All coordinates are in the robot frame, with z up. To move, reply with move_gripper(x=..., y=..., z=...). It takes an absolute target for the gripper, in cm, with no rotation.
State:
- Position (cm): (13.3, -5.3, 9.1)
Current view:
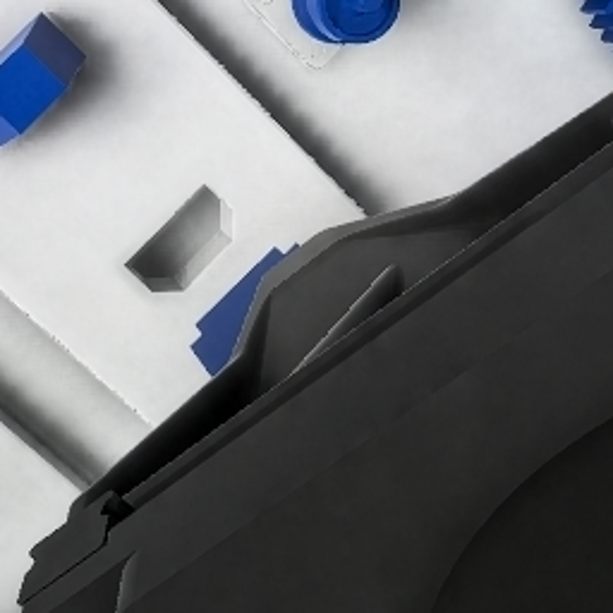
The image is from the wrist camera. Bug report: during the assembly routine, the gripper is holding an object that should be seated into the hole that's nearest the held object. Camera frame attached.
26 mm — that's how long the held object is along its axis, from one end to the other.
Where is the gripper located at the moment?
(13.3, -5.3, 9.1)
